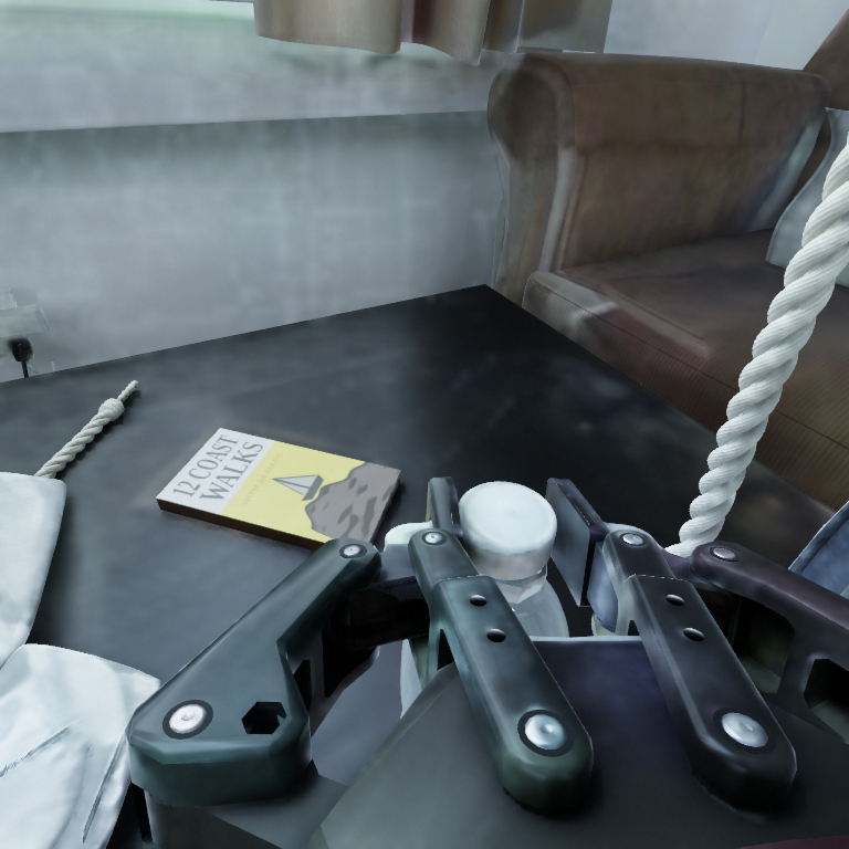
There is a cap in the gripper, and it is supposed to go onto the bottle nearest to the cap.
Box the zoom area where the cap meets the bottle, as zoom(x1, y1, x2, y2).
zoom(430, 480, 610, 660)
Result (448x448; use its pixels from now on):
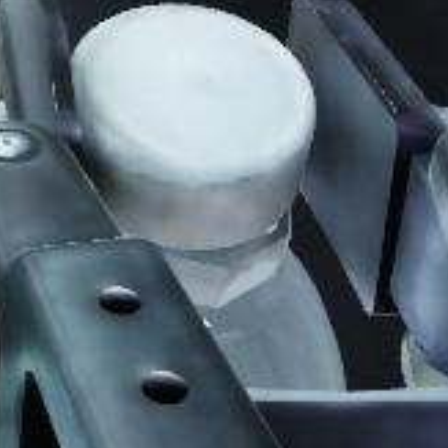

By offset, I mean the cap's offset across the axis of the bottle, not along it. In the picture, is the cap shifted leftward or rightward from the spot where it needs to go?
It's shifted leftward.

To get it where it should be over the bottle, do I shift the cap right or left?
right

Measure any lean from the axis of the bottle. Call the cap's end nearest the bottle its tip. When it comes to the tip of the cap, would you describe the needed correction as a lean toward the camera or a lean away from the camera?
Away

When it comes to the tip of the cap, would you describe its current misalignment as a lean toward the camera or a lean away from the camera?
Toward

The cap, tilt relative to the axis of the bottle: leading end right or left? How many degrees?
2 deg right

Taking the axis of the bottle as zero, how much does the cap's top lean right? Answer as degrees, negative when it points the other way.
-2
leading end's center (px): (178,151)
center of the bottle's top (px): (198,183)
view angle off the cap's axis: 42 deg
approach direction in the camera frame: [-0.06, 0.78, 0.62]
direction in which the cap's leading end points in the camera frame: [-0.03, 0.81, 0.59]
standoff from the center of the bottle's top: 4 mm
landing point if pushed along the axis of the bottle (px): (173,173)
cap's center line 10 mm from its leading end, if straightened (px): (191,97)
